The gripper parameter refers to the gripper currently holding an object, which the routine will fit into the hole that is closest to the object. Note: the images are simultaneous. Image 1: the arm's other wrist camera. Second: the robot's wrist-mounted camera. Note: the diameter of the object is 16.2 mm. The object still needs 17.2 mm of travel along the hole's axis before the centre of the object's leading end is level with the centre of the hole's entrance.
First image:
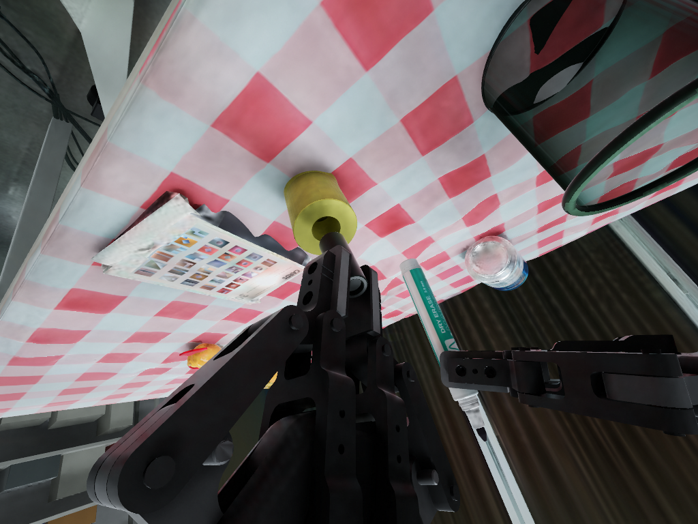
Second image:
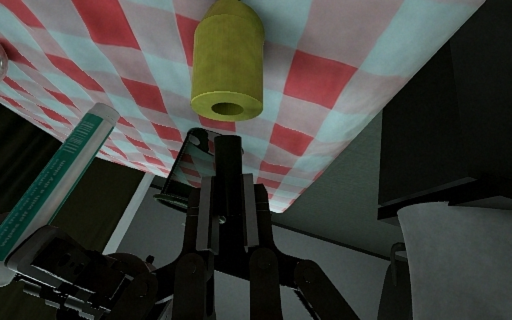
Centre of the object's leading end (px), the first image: [332, 243]
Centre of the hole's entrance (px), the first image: [326, 229]
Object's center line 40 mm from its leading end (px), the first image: [352, 283]
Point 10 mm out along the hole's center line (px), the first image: [329, 237]
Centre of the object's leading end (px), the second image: [227, 137]
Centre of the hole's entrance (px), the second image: [227, 109]
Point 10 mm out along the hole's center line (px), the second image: [227, 125]
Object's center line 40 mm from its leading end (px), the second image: [230, 207]
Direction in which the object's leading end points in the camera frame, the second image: [-0.05, -0.99, 0.09]
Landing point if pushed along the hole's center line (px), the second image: [228, 109]
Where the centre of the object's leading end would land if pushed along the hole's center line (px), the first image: [326, 228]
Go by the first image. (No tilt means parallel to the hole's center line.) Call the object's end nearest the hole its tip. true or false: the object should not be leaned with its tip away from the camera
true
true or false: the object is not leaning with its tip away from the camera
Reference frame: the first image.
false
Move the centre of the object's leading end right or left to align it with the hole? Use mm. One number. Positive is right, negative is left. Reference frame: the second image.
-0.4
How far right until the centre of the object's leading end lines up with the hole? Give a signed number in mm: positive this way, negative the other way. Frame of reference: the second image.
-0.4
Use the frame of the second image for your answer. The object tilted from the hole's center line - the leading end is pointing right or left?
Left
